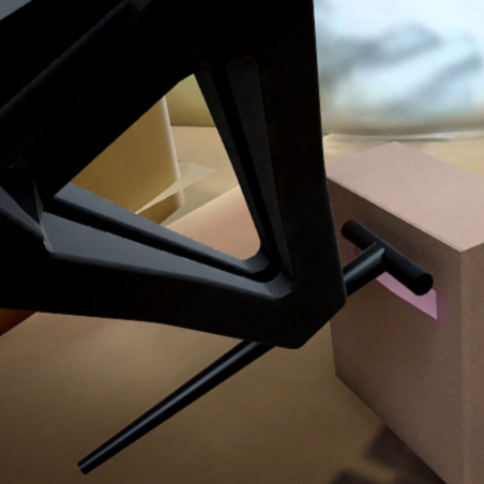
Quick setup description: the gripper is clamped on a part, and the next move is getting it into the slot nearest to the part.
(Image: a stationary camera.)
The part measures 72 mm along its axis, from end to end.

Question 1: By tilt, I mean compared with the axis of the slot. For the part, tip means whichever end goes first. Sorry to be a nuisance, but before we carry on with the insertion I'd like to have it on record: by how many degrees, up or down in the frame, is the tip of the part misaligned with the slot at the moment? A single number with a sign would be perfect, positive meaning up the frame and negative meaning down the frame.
+14°

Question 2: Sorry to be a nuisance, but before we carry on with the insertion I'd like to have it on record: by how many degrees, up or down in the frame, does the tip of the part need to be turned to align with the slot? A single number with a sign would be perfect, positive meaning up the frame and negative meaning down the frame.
-14°

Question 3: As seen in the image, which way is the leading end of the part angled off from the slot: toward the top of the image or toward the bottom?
top

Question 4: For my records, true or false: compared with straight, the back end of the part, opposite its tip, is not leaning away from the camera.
False

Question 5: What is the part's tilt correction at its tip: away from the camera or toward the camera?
The tip needs 14° away from the camera.

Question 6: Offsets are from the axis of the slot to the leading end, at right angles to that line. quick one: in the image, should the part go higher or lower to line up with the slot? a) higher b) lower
b

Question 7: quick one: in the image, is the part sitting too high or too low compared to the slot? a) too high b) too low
a

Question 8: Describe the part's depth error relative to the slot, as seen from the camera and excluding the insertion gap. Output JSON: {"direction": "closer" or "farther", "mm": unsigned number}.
{"direction": "closer", "mm": 7.9}
